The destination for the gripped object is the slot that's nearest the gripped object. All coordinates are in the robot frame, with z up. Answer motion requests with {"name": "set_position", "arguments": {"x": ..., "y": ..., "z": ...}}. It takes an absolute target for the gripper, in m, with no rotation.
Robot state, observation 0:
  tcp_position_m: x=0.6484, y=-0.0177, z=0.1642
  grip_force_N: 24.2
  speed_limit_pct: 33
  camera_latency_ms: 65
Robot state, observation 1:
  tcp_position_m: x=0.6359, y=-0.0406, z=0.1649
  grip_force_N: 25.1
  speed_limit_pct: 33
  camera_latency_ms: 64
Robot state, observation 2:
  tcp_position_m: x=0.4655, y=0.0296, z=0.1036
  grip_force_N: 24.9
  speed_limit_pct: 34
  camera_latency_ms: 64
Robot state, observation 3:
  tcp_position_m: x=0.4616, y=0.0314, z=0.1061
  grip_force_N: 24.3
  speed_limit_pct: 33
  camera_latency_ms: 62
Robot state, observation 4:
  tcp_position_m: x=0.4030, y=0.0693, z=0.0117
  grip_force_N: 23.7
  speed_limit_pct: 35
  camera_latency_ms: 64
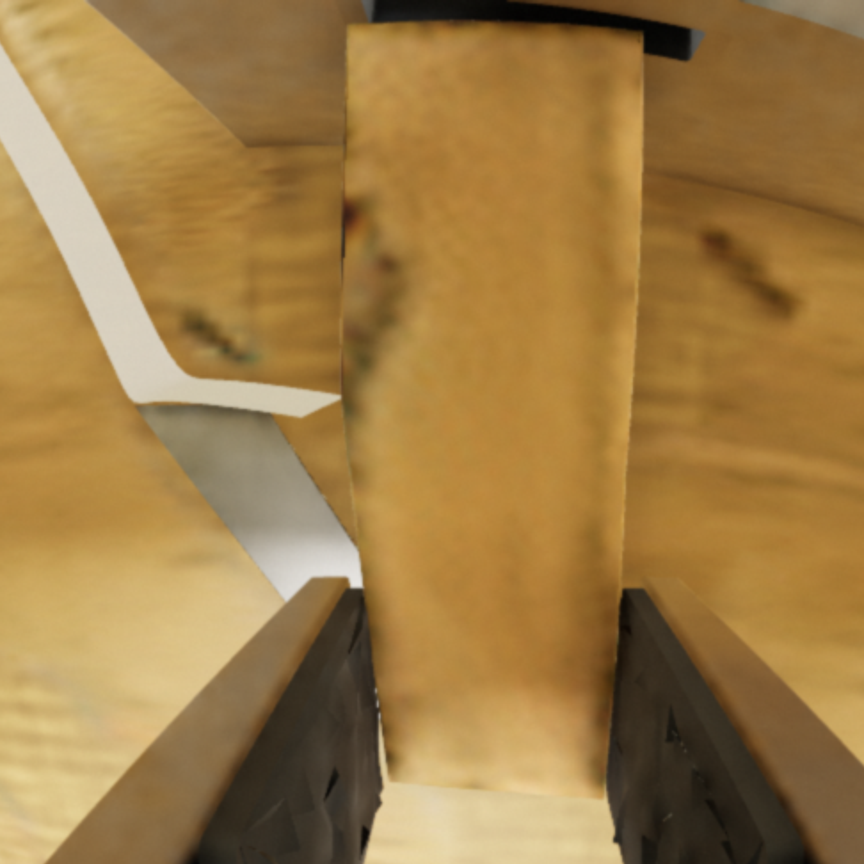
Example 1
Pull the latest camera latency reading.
64 ms

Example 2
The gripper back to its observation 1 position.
{"name": "set_position", "arguments": {"x": 0.6359, "y": -0.0406, "z": 0.1649}}

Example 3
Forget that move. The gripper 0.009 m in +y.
{"name": "set_position", "arguments": {"x": 0.4030, "y": 0.0783, "z": 0.0117}}
